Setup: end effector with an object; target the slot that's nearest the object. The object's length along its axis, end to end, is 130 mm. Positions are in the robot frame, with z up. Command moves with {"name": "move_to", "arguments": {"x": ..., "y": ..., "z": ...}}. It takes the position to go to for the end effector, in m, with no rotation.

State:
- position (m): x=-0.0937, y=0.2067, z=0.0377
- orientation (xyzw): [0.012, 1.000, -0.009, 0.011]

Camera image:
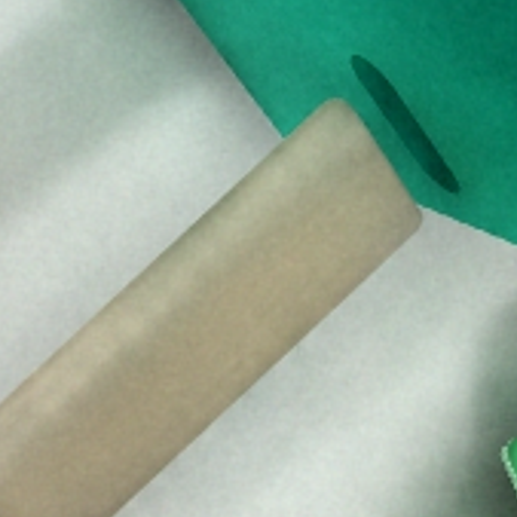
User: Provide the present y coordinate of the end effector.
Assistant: 0.2067 m
